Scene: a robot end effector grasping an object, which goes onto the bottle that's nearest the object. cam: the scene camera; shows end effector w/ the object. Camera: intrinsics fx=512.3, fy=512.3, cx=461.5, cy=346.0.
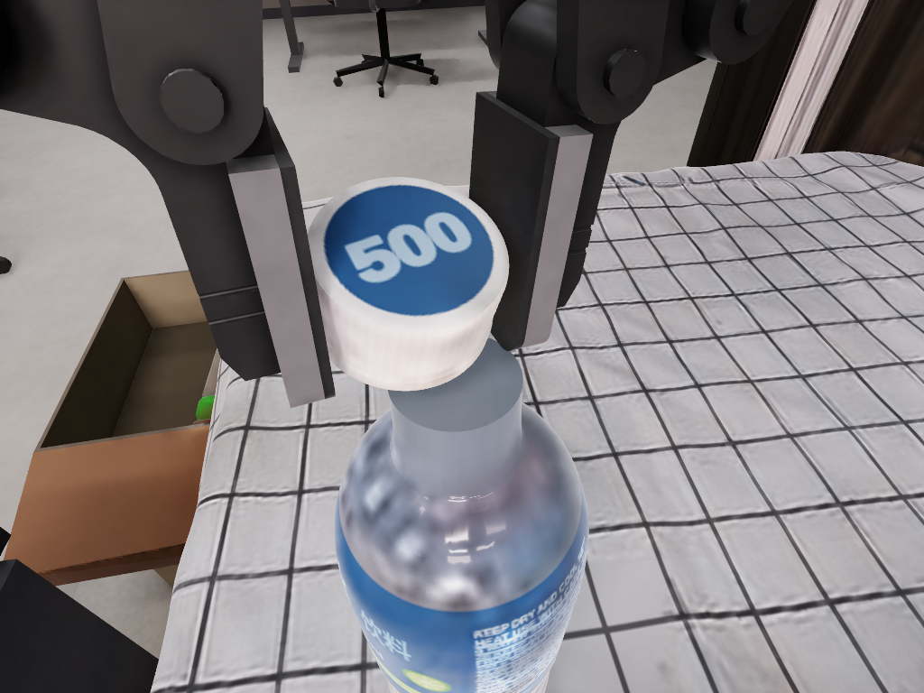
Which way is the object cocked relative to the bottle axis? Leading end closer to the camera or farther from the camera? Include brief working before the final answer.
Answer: If it were straight, the object would be seen about 51° from end-on
It's seen about 34° from end-on
Its rear end leans 51 - 34 = 17° closer to the camera, so its leading end points farther from the camera
=> farther

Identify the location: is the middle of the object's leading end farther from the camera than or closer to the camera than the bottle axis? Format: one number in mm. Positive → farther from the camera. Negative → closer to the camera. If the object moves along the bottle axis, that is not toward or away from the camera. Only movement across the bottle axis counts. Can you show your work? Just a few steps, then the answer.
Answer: Leading end at (402, 310), bottle at (454, 377)
Gap along the axis ≈ 12.3 mm
Pushed straight on, it lands at (408, 360)
Its miss has a component of 21.2 px farther from the camera
Scale that way ≈ 3.82 px/mm
Offset = 21.2 / 3.82 = 5.5 mm
=> +5.5

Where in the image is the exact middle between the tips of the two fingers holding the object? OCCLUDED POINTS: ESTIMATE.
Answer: (407, 312)

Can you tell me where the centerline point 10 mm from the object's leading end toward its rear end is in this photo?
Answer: (407, 275)

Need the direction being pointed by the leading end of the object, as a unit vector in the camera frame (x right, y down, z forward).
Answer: [-0.18, 0.50, 0.85]

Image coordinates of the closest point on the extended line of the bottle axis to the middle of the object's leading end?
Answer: (452, 327)

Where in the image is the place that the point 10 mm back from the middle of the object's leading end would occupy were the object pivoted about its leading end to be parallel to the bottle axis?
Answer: (396, 262)
